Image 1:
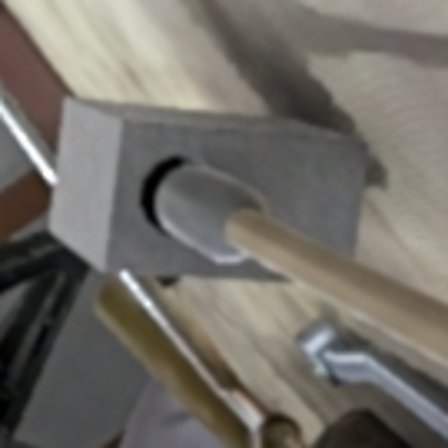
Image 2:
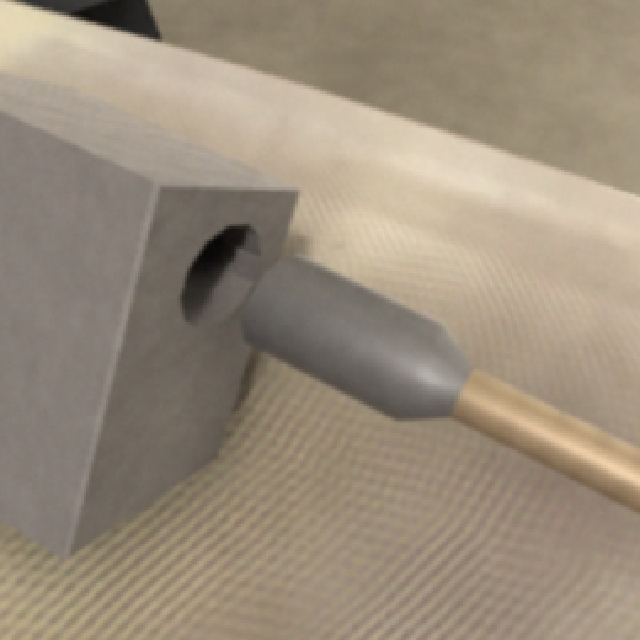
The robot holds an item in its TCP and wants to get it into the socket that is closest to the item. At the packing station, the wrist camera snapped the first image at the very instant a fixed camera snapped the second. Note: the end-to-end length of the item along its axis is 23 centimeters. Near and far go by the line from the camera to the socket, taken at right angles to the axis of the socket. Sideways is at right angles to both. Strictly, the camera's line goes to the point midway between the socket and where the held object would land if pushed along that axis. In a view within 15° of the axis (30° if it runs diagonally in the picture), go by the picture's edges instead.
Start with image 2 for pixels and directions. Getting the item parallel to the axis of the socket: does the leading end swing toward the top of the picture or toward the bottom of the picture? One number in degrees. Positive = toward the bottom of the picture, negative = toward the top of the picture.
+1
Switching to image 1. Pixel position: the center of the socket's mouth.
x=179, y=195
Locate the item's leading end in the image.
x=192, y=201
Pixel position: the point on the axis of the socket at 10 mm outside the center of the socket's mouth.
x=195, y=204
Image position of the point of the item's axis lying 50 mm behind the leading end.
x=293, y=254
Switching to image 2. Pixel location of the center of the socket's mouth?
x=224, y=276
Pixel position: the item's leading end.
x=277, y=300
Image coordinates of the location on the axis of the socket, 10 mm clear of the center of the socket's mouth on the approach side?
x=286, y=306
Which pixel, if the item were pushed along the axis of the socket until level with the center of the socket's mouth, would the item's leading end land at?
x=225, y=275
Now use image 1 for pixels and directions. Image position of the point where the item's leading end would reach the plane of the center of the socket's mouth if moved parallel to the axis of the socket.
x=179, y=194
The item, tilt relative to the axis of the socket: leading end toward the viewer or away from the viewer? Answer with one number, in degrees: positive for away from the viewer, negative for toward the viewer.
-1
